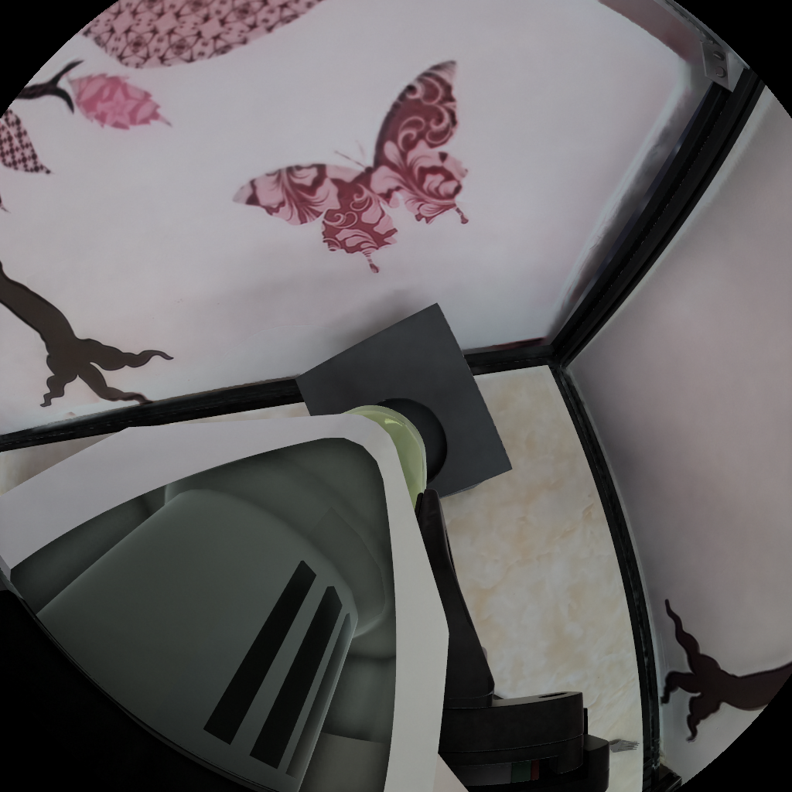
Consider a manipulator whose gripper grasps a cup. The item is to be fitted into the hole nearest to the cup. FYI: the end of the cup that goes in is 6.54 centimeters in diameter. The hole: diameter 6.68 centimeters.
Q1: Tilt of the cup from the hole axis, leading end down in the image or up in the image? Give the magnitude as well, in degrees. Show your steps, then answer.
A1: Leading end at (376,452)
10 mm back along its center line: (372,459)
If it were straight, that would be at (371,455)
The difference has a component of 3.3 px down in the image
At about 1.61 px/mm, that's 3.3 / 1.61 = 2.0 mm
Its tail end leans asin(2.0 / 10) = 12° that way, so its leading end points up in the image
Final answer: Up, 12°
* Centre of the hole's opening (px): (399,445)
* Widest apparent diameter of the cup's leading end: 98 px
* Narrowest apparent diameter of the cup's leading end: 85 px
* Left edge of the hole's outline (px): (354,442)
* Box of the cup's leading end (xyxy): [331, 405, 425, 493]
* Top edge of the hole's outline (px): (399,397)
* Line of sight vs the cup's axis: 30°
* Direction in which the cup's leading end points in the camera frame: [0.22, -0.27, 0.94]
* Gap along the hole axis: 27.0 mm
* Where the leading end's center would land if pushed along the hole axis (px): (388,443)
